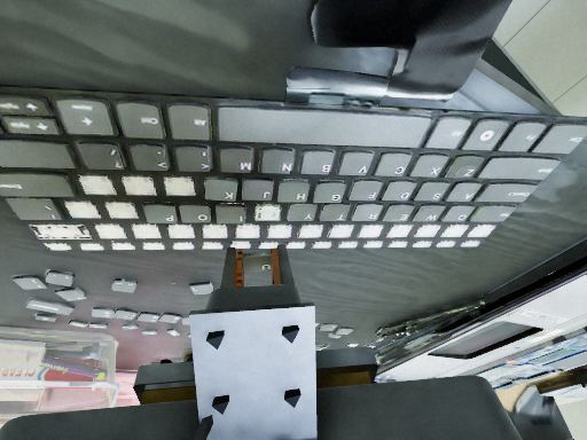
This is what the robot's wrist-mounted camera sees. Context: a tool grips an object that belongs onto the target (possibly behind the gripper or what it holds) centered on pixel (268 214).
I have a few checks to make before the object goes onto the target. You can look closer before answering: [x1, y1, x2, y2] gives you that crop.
[200, 190, 320, 310]
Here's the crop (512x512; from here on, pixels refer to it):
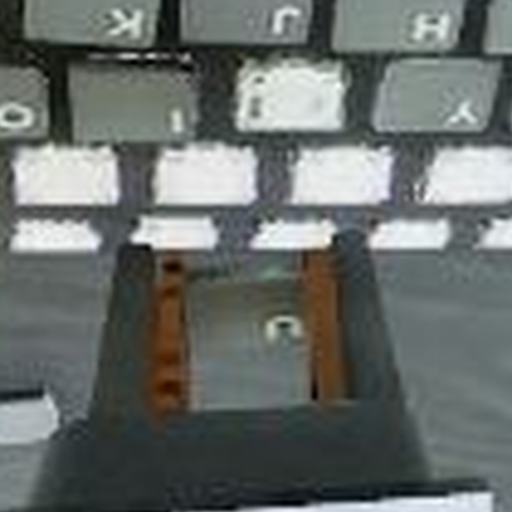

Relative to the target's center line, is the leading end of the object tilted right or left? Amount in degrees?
0°
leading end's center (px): (245, 300)

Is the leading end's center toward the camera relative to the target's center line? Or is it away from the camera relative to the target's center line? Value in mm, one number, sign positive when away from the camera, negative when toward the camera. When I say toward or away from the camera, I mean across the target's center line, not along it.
-5.0

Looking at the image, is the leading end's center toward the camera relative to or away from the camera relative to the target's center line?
toward
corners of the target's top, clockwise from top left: (241, 67), (351, 68), (341, 132), (237, 132)
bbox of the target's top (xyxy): [237, 67, 351, 132]
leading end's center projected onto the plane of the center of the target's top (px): (238, 79)
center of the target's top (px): (293, 101)
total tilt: 0°
